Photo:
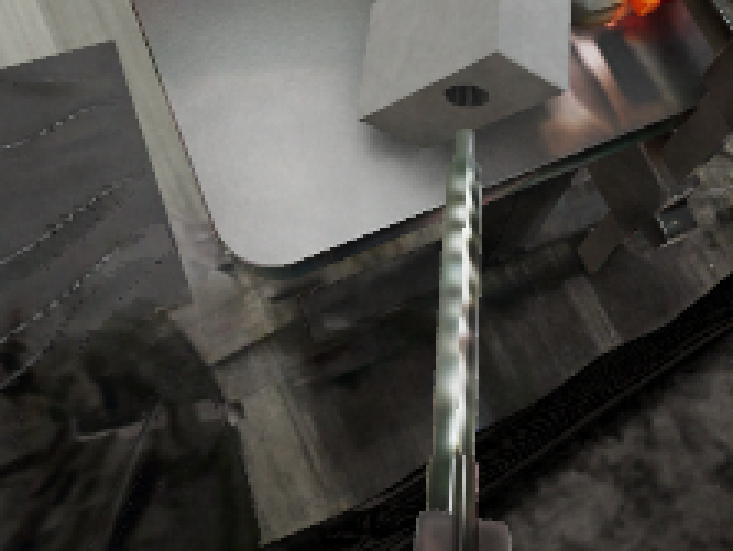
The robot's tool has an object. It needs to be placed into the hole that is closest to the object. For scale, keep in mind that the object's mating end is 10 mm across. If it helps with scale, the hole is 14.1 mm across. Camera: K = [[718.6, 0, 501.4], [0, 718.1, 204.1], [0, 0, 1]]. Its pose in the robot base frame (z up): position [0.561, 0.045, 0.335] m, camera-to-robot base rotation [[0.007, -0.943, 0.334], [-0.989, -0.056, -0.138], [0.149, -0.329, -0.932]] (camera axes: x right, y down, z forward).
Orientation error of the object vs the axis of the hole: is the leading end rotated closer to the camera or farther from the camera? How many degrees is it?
15 degrees farther

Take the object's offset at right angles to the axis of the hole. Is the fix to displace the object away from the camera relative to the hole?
Yes

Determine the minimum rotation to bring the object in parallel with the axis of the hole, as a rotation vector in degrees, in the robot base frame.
[-1, -15, -1]

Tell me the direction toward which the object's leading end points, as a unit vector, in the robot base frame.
[0.96, -0.03, -0.27]

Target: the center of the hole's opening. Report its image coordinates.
(466, 96)

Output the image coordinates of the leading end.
(465, 135)

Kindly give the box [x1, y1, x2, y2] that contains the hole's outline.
[443, 84, 489, 107]

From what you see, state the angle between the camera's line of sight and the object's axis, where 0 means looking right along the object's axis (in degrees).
50

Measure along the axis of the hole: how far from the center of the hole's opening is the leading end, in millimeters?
14.9 mm

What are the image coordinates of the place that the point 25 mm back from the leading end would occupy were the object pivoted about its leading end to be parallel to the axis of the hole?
(459, 215)

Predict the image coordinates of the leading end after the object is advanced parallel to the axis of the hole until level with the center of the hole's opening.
(468, 90)
